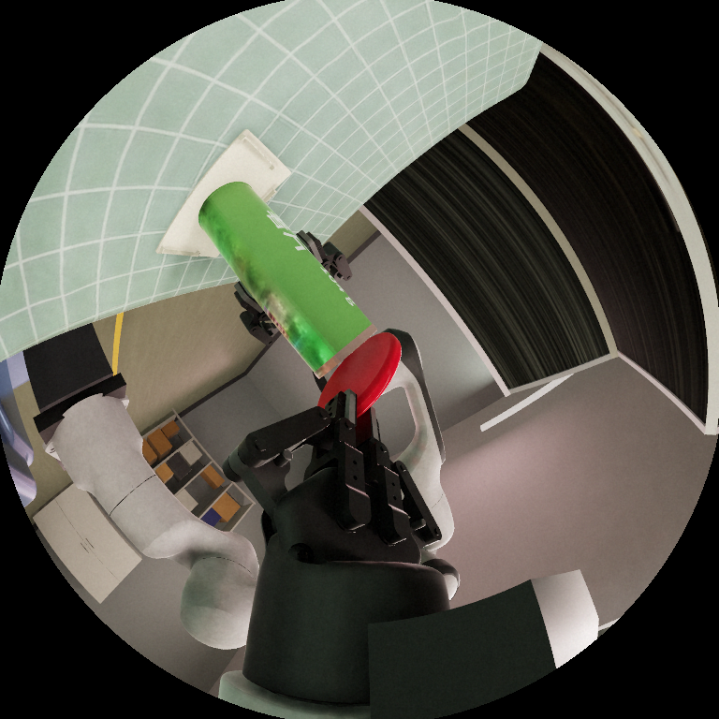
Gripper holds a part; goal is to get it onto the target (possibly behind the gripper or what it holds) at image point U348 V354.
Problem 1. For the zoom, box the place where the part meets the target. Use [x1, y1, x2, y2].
[250, 270, 430, 450]
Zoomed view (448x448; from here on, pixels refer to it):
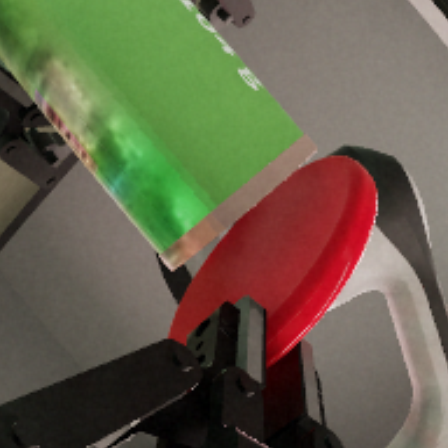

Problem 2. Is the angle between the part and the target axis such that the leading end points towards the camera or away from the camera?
Towards

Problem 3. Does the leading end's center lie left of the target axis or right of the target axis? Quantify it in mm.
Left, 9.0 mm
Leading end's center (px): (252,257)
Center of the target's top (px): (244,209)
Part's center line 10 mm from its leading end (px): (272,274)
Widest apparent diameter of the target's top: 191 px
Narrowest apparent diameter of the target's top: 7 px
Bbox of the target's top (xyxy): [171, 148, 318, 271]
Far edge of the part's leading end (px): (226,230)
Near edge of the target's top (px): (248,210)
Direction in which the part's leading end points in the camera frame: [-0.72, -0.62, -0.32]
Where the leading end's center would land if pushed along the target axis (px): (225,226)
